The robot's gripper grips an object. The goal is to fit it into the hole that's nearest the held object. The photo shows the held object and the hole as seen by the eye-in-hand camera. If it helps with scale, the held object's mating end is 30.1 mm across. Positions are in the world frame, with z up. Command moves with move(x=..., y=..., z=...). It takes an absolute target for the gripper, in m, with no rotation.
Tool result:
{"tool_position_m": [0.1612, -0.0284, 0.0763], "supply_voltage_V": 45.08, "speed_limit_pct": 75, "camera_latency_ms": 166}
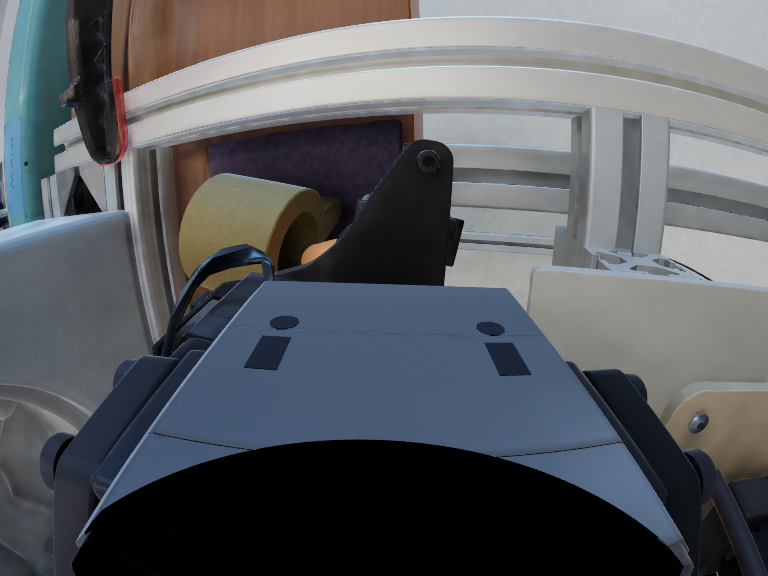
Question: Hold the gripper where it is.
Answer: move(x=0.1612, y=-0.0284, z=0.0763)
